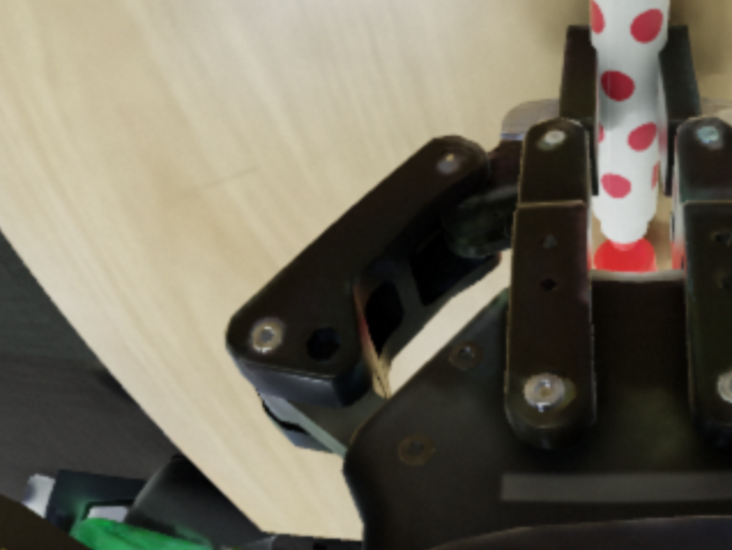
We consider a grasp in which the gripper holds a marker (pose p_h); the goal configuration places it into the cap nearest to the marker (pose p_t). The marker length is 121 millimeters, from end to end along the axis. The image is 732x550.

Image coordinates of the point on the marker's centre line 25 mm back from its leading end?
[625, 179]
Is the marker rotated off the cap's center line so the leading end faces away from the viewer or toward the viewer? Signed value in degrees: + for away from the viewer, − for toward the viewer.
2
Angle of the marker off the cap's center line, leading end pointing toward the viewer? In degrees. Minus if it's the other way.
-2
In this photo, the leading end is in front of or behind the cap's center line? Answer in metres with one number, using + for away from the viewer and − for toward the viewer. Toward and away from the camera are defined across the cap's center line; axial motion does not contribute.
0.0017
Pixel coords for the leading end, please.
[623, 244]
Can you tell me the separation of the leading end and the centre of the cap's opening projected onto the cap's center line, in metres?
0.0033
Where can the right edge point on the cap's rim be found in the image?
[647, 252]
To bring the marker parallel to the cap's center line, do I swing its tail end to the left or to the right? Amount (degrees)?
9° left
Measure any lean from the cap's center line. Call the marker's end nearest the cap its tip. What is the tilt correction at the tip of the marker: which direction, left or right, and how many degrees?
Right, 9°
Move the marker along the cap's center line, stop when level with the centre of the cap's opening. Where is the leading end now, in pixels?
[625, 252]
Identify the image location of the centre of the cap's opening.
[623, 257]
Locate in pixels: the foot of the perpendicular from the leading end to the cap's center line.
[622, 249]
